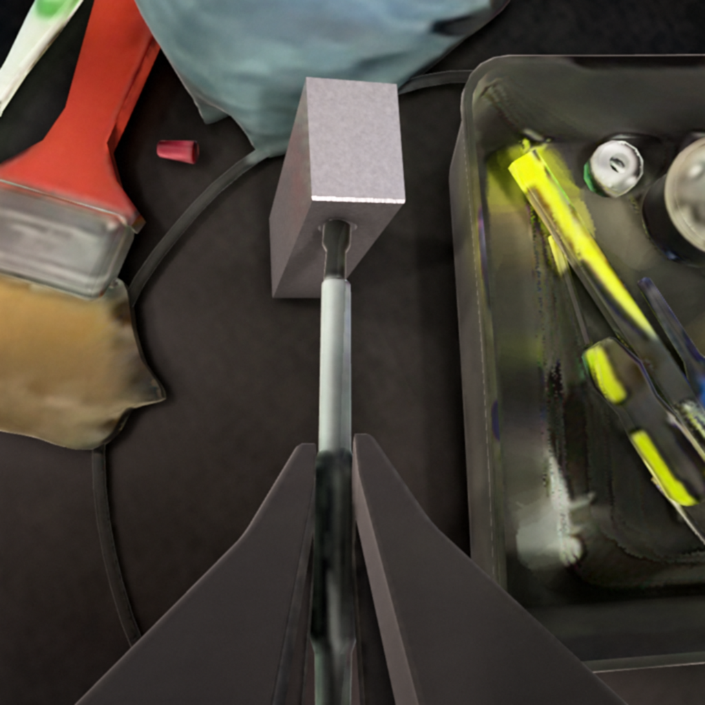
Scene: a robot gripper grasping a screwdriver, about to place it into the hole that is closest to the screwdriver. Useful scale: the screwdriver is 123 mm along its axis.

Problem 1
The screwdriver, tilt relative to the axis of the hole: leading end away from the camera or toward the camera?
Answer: Away

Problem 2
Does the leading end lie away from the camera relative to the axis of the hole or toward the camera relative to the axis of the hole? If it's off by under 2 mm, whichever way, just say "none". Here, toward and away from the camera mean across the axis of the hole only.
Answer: Toward

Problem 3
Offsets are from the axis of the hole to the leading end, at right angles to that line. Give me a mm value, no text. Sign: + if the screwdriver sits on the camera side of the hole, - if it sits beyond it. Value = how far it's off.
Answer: 4.4

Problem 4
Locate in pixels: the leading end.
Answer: (337, 224)

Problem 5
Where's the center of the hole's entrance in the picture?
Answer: (337, 227)

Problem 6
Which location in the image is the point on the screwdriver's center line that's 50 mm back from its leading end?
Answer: (335, 455)

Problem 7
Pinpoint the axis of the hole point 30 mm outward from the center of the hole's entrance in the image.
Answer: (345, 361)

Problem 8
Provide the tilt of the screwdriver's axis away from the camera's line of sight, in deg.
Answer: 58 deg

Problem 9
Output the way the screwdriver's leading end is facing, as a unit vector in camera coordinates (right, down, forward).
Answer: [0.00, -0.93, 0.36]

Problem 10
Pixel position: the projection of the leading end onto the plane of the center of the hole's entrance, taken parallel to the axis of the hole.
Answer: (337, 220)

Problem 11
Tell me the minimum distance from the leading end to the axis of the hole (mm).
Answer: 4.4 mm
